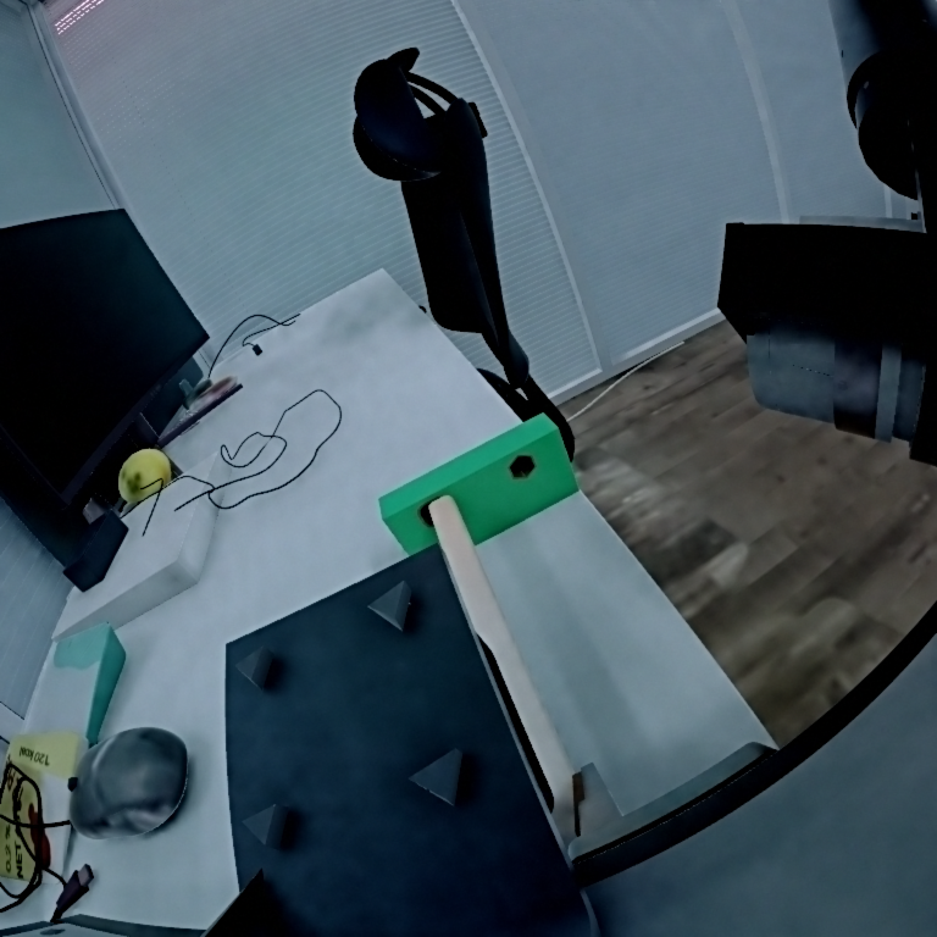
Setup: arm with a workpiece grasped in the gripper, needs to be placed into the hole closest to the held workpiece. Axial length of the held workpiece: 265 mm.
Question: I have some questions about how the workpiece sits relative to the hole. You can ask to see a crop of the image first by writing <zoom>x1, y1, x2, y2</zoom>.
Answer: <zoom>380, 450, 510, 580</zoom>
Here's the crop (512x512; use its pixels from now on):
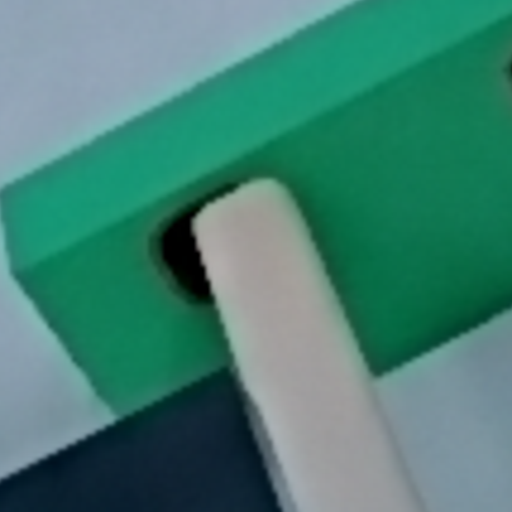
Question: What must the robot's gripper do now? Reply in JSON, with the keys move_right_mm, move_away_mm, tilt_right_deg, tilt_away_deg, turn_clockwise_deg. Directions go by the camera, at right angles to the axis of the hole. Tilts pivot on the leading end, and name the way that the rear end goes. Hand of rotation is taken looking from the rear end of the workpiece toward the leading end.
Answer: {"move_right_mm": -3.8, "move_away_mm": 2.8, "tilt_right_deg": 0, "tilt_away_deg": -1, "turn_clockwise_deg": 0}
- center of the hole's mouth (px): [223, 244]
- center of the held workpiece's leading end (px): [248, 225]
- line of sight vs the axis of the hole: 37.0°
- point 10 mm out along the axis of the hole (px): [240, 290]
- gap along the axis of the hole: 1.8 mm
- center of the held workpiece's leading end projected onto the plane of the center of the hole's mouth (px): [245, 218]
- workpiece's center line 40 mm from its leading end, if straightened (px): [327, 430]
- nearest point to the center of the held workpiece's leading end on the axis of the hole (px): [226, 252]
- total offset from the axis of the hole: 4.7 mm
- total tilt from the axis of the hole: 0.7°
